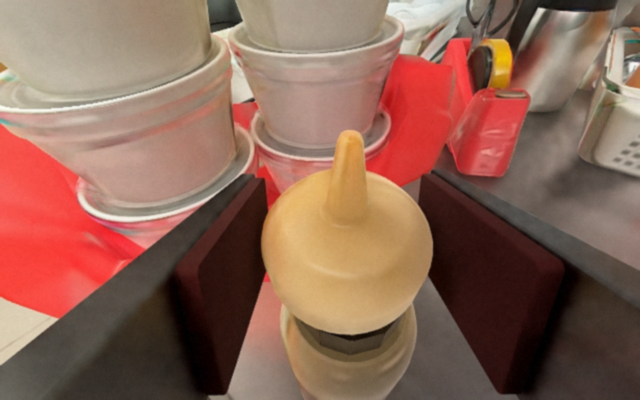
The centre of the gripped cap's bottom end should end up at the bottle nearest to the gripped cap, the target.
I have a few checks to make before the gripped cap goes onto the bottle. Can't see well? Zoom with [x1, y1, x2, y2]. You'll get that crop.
[160, 40, 520, 400]
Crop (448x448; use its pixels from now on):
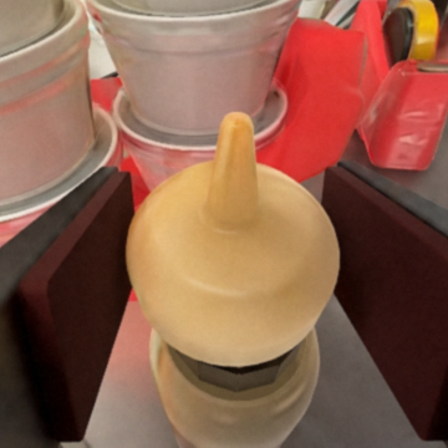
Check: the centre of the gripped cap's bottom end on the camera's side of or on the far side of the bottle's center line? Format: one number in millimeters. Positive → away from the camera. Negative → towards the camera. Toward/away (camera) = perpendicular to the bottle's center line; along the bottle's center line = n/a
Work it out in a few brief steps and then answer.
Leading end at (228, 268), bottle at (236, 297)
Gap along the axis ≈ 14.0 mm
Pushed straight on, it lands at (227, 298)
Its miss has a component of 1.2 px towards the camera
Scale that way ≈ 3.54 px/mm
Offset = 1.2 / 3.54 = 0.3 mm
Answer: -0.3
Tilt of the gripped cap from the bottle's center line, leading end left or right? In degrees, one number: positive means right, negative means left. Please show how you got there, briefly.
Leading end at (228, 268)
30 mm back along its center line: (233, 175)
If it were straight, that would be at (232, 166)
The difference has a component of 1.9 px right
At about 6.15 px/mm, that's 1.9 / 6.15 = 0.3 mm
Its tail end leans asin(0.3 / 30) = 1° that way, so its leading end points left
Answer: -1
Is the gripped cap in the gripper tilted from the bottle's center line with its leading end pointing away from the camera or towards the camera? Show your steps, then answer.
If it were straight, the gripped cap would be seen about 33° from end-on
It's seen about 29° from end-on
Its tail end leans 33 - 29 = 4° towards the camera, so its leading end points away from the camera
Answer: Away
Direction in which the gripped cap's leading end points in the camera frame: [0.04, 0.65, 0.75]
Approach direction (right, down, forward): [0.04, 0.71, 0.71]
